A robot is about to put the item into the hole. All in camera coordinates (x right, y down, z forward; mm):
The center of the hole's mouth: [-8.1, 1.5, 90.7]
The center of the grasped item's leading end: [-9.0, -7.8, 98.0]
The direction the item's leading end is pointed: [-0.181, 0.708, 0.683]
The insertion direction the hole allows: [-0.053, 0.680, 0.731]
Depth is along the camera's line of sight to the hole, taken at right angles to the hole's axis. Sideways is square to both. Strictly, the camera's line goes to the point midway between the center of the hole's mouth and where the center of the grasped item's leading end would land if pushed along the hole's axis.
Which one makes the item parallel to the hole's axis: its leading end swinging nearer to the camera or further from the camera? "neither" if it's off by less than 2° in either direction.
Further
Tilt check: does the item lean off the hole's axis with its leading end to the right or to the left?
Left
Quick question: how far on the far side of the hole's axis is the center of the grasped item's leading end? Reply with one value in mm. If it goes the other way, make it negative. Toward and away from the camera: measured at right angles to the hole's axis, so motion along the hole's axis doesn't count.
11.9
